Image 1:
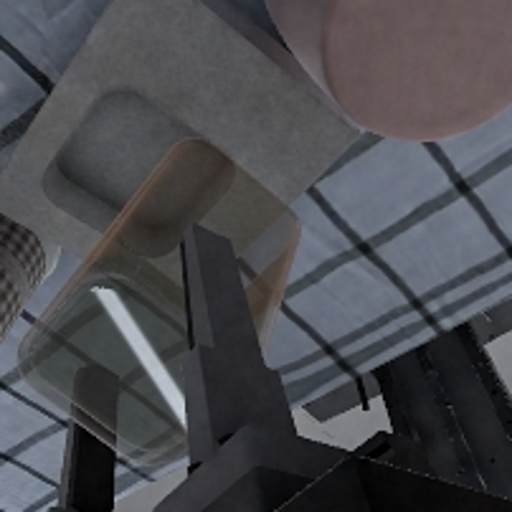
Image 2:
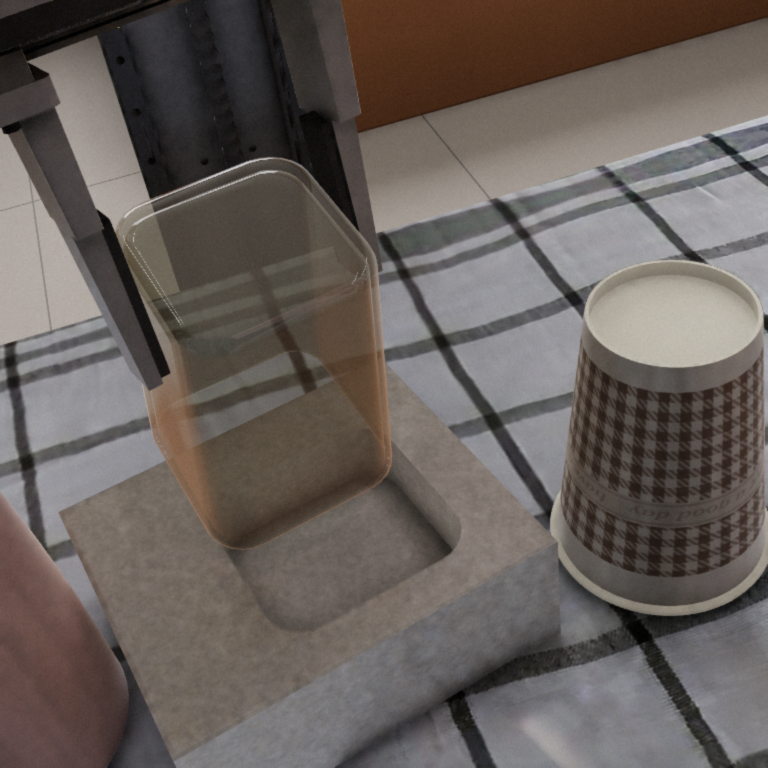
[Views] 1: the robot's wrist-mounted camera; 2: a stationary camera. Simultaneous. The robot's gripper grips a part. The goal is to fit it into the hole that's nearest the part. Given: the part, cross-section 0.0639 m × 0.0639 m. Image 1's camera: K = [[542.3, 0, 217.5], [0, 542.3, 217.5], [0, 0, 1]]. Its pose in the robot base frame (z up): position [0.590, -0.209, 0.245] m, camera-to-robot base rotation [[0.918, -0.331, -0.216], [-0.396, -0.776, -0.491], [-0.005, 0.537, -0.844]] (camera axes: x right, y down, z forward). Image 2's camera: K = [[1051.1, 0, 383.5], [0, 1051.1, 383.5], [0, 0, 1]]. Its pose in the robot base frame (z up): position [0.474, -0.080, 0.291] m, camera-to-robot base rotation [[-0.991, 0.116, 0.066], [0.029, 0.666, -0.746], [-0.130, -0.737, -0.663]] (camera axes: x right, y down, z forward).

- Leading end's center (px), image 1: (205,229)
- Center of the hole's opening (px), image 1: (137,179)
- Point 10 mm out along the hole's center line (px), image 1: (134,191)
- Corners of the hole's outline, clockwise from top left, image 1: (113,71), (248,168), (157,267), (30,190)
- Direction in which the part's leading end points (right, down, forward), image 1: [0.20, -0.41, 0.89]
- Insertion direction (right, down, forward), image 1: [0.01, -0.54, 0.84]
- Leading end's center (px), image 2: (270,442)
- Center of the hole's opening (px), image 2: (332,521)
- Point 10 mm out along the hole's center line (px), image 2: (326,499)
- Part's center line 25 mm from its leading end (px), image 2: (264,397)
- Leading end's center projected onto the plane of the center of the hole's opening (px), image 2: (276,462)
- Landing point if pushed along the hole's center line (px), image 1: (205,217)
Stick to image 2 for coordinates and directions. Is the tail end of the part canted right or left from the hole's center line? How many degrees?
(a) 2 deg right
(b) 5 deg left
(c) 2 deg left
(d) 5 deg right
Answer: d
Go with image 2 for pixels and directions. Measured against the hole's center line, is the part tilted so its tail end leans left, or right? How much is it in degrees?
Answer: 5 deg right
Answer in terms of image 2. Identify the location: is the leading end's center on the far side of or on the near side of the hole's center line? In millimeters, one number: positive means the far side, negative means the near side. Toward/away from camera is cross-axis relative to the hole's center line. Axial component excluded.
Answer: +31.2
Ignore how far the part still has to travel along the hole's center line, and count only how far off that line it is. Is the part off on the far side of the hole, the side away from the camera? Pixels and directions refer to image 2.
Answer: Yes
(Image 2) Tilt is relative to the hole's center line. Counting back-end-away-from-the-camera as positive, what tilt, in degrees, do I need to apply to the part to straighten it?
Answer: 13 degrees
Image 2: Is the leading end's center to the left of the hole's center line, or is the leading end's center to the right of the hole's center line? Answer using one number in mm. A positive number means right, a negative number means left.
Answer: -12.1
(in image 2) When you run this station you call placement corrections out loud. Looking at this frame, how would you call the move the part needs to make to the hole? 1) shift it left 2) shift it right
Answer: 2
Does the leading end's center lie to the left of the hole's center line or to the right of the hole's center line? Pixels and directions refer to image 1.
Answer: Right
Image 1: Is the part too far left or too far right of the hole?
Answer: right
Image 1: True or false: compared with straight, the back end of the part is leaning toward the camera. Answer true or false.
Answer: true
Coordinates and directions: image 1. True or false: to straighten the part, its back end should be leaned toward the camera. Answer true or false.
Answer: false
